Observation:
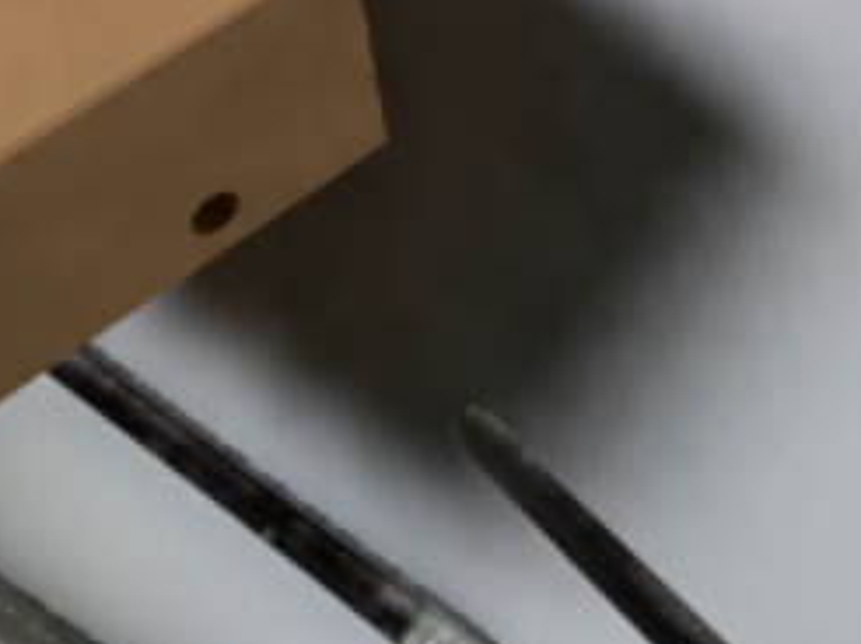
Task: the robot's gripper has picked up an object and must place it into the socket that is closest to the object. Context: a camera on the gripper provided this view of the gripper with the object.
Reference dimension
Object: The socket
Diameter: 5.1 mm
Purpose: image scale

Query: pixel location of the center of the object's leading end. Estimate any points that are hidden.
[461, 417]
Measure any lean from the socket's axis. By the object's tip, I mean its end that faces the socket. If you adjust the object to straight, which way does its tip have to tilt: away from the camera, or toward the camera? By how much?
Toward the camera, 11 degrees
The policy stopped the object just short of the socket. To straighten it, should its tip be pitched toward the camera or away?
Its tip should be pitched toward the camera.
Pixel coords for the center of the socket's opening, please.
[215, 213]
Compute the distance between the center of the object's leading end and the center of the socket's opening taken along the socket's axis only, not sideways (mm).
34.6 mm
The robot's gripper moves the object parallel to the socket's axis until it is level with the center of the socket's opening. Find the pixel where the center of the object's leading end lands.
[201, 147]
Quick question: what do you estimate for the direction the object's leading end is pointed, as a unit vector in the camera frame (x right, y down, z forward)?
[-0.68, -0.62, 0.39]
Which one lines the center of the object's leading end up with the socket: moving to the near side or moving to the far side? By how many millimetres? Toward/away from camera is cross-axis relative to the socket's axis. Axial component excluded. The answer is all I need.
far side, 9.2 mm
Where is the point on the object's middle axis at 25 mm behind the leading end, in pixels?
[654, 610]
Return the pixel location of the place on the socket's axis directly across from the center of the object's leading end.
[463, 471]
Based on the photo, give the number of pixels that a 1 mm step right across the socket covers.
11.1
